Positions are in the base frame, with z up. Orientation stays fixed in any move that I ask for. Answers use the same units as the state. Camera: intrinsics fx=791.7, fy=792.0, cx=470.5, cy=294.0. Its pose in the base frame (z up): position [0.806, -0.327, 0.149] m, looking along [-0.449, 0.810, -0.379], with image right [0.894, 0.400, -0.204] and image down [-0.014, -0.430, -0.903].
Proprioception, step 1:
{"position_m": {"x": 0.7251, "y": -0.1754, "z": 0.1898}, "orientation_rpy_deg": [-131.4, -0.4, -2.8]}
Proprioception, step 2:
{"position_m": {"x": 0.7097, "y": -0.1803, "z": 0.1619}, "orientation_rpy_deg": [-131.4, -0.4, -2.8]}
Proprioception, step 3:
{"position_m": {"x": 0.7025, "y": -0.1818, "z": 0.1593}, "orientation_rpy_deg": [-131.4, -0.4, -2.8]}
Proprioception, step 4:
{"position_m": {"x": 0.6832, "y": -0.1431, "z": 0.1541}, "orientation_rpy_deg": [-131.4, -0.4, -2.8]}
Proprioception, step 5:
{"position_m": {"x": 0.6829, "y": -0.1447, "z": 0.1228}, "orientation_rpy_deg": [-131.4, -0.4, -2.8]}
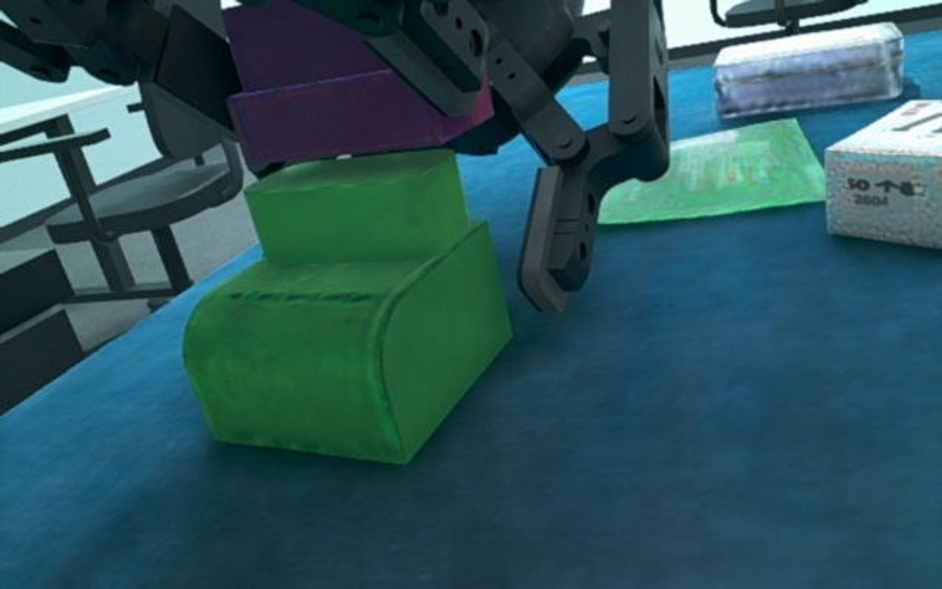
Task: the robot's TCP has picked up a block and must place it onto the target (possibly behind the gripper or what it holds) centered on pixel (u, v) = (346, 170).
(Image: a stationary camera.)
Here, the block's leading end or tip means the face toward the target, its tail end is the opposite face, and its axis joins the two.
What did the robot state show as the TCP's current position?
{"x": 0.6829, "y": -0.1447, "z": 0.1228}
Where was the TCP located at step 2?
{"x": 0.7097, "y": -0.1803, "z": 0.1619}
